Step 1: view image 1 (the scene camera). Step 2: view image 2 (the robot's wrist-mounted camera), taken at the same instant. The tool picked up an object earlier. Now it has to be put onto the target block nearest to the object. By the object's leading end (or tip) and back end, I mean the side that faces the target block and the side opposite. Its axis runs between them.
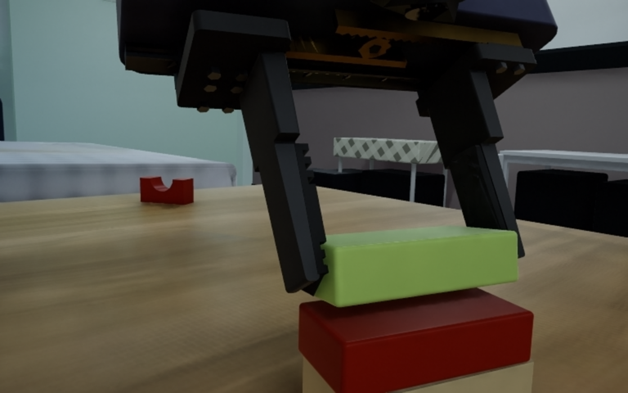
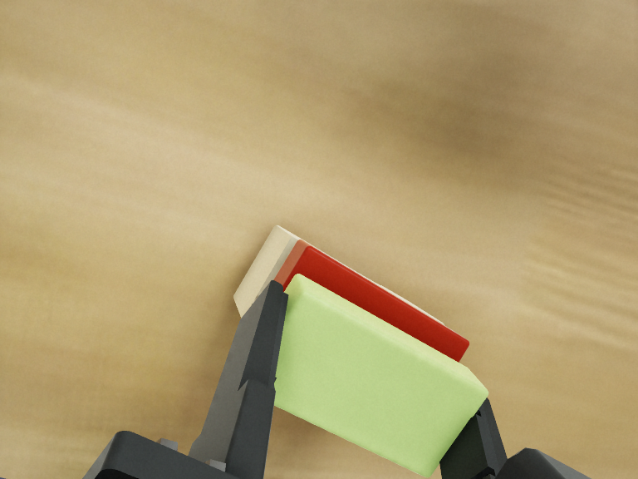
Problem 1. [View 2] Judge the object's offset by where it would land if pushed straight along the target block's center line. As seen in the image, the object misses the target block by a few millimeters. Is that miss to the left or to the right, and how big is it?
To the left, 4.4 mm

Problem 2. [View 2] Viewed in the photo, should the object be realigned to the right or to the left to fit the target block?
Right

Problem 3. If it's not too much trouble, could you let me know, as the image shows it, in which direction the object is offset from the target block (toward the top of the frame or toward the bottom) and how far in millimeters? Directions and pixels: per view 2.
Toward the bottom of the frame, 5.4 mm

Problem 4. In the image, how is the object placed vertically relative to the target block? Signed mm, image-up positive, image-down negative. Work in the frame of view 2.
-5.4 mm

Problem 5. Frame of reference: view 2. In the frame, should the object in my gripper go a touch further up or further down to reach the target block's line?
up

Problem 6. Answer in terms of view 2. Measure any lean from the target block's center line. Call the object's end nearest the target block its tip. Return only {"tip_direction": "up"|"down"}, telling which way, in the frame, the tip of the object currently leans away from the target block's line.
{"tip_direction": "up"}

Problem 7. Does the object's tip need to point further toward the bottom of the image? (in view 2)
Yes

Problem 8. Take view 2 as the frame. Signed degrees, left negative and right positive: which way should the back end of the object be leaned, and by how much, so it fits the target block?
+4°
